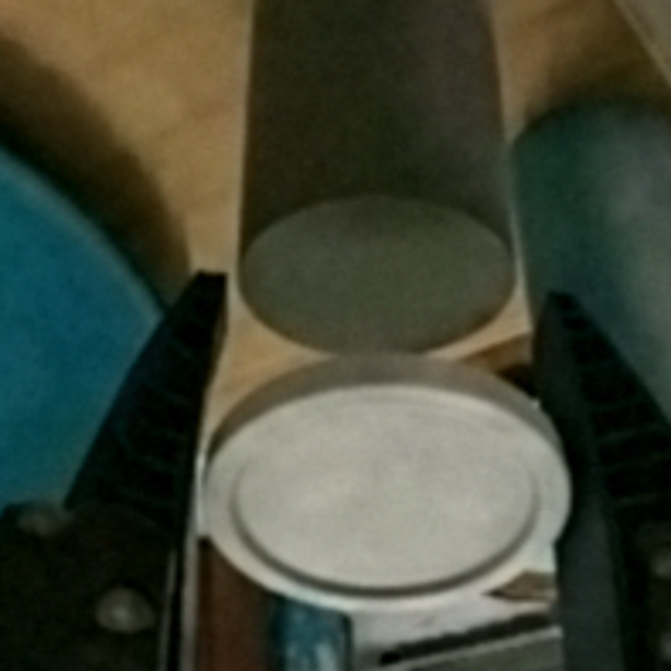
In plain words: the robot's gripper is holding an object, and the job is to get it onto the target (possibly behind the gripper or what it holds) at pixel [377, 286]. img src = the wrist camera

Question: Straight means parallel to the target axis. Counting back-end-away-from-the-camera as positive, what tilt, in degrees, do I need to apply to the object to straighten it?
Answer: 13.9 degrees
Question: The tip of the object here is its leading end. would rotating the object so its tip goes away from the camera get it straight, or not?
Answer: no
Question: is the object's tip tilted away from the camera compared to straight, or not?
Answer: yes
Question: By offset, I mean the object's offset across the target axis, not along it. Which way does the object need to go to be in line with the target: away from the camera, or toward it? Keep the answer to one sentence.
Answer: It needs to go away from the camera.
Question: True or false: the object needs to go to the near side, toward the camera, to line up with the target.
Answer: False
